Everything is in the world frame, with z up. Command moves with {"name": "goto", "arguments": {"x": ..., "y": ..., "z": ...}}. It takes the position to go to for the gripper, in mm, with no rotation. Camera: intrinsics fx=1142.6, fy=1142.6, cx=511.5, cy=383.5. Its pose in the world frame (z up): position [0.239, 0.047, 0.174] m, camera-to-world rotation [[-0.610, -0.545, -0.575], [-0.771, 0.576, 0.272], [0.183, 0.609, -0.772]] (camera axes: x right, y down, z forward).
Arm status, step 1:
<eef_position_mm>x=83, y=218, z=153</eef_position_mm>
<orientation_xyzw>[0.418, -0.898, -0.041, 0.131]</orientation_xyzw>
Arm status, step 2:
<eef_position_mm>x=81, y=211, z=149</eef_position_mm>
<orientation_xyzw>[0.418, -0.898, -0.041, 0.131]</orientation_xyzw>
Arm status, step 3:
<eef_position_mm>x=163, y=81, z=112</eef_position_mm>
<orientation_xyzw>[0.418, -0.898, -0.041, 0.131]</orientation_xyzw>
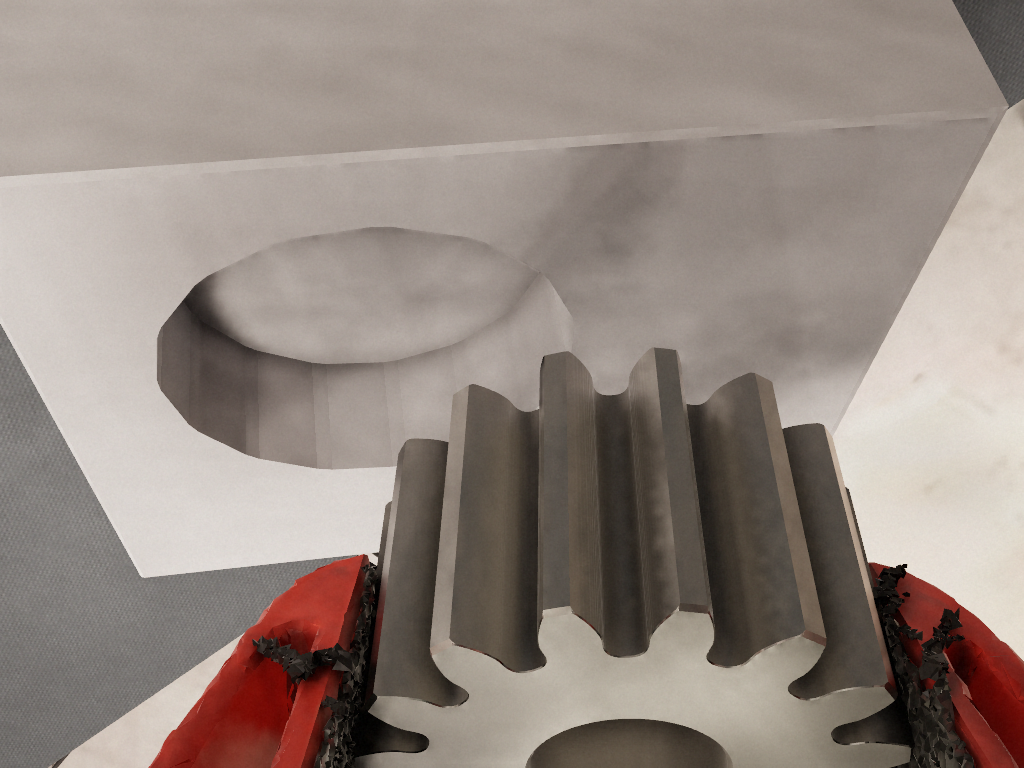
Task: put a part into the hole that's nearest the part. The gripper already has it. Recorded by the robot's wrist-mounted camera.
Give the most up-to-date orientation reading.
[0.418, -0.898, -0.041, 0.131]
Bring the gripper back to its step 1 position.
{"name": "goto", "arguments": {"x": 83, "y": 218, "z": 153}}
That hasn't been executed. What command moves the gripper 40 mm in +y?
{"name": "goto", "arguments": {"x": 163, "y": 121, "z": 112}}
